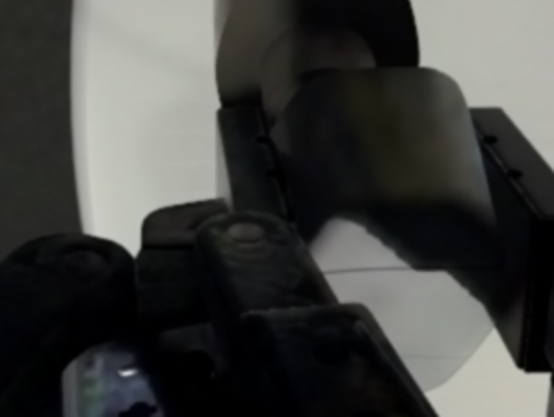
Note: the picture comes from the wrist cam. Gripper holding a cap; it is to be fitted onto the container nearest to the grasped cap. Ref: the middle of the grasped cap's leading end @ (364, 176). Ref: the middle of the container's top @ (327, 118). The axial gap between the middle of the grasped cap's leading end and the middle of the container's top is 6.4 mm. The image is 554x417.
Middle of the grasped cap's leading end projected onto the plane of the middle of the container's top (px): (358, 148)
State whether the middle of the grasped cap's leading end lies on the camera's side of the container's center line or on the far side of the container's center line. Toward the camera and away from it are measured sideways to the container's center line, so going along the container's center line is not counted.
Far side
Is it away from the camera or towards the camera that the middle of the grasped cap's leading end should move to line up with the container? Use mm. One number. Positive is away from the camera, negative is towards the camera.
-6.7
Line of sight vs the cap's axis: 52 degrees
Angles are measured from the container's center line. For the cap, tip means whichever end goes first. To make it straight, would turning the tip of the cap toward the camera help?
No
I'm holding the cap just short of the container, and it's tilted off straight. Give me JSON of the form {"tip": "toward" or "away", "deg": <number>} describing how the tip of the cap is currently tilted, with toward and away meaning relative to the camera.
{"tip": "toward", "deg": 11}
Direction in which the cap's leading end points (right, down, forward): [-0.01, -0.68, 0.73]
